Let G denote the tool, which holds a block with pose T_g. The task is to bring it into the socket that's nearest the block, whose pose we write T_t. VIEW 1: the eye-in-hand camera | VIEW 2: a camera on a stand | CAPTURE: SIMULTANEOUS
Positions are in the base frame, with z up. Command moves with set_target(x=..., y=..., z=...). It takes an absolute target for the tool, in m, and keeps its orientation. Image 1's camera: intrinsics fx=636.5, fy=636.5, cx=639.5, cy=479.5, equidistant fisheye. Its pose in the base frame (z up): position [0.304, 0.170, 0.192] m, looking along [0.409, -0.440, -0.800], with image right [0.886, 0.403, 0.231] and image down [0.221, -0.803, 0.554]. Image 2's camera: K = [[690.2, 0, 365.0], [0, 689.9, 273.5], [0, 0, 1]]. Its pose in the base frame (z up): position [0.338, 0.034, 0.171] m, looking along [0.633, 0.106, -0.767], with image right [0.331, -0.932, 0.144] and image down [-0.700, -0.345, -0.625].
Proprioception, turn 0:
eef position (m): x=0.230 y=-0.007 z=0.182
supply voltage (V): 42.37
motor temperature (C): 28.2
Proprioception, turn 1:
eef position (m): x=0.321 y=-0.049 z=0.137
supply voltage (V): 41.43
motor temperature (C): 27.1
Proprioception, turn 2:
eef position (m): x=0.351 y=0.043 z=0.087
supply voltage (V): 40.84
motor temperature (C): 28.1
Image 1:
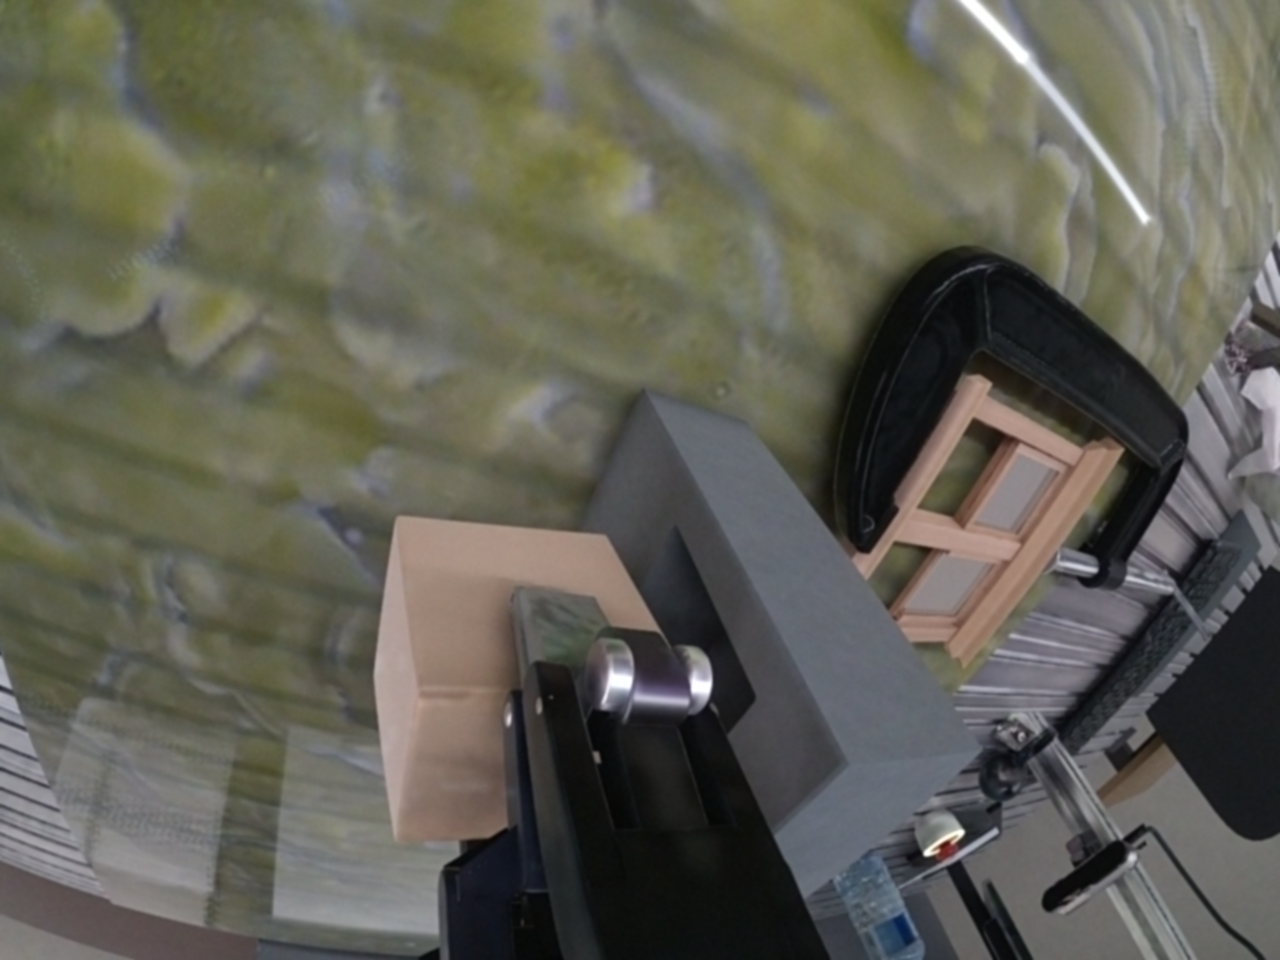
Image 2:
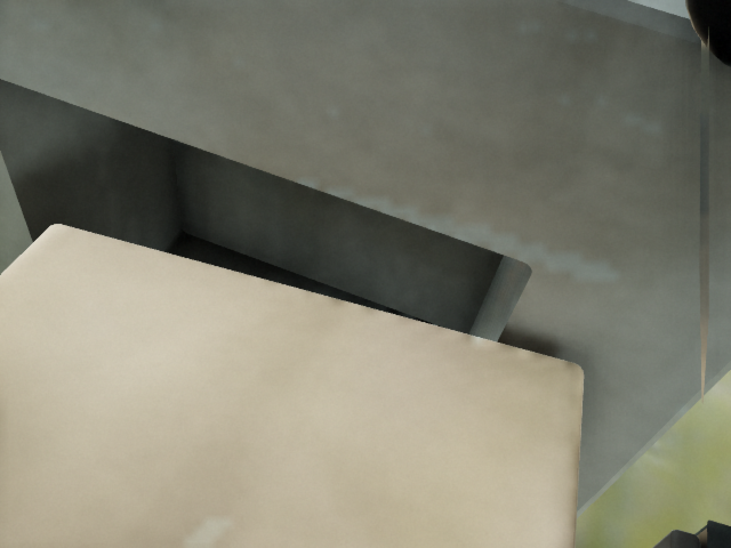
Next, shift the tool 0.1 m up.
set_target(x=0.351, y=0.043, z=0.187)
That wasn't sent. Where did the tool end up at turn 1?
x=0.321 y=-0.049 z=0.137
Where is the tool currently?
x=0.351 y=0.043 z=0.087
